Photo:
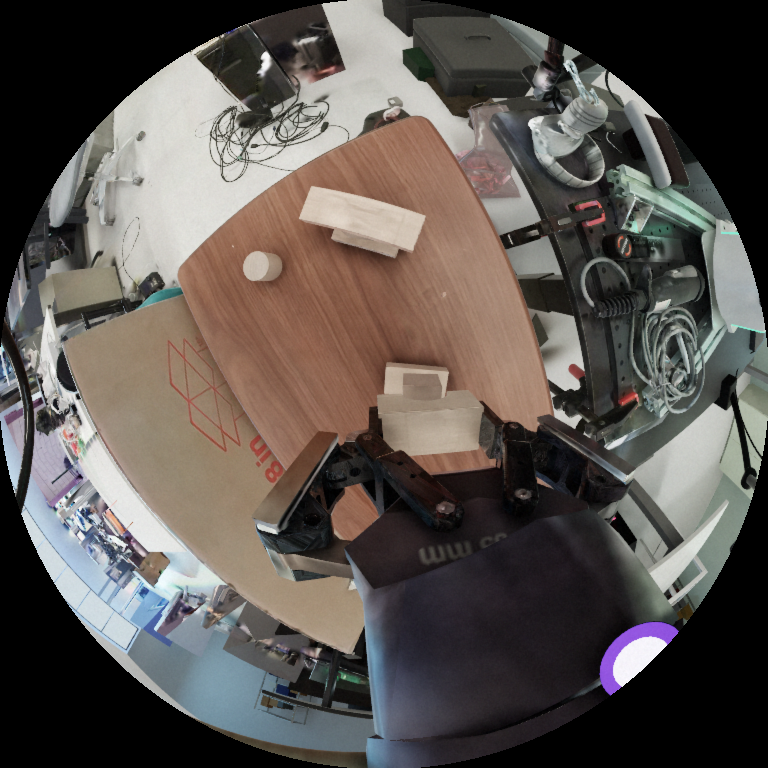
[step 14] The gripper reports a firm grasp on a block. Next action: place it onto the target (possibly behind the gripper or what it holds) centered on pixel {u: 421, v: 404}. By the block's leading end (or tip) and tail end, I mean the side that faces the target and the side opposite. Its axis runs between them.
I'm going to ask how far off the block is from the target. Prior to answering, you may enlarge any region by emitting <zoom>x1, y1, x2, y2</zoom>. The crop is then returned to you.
<zoom>360, 330, 500, 470</zoom>
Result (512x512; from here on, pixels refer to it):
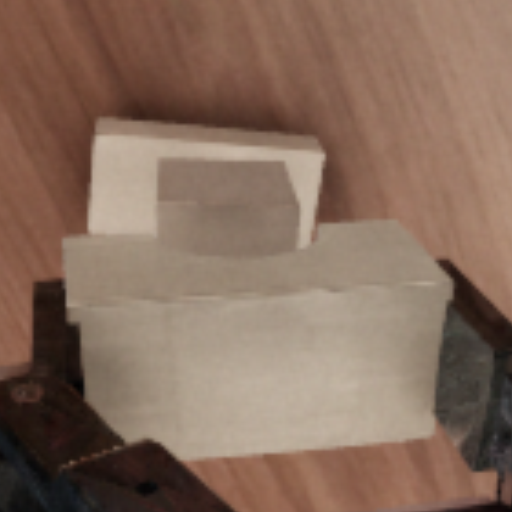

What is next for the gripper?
Tilt the block's tail end 7° left, pivoting on its leading end. Shift the block 1.0 mm left and 3.5 mm away from the camera. Then push it straight on.

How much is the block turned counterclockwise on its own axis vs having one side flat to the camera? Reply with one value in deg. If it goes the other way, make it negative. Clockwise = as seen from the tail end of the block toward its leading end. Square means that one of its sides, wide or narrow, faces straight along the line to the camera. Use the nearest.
-22

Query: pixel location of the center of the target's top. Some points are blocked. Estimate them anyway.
(225, 273)

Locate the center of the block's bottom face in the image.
(233, 301)

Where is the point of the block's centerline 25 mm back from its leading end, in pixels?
(261, 366)

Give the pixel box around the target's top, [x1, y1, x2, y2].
[151, 202, 303, 340]

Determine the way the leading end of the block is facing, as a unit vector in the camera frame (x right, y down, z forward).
[-0.04, -0.31, 0.95]

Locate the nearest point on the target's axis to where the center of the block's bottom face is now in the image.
(230, 319)

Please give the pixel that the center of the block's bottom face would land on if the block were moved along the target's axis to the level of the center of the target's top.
(228, 257)

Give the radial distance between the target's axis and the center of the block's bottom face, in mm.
3.7 mm
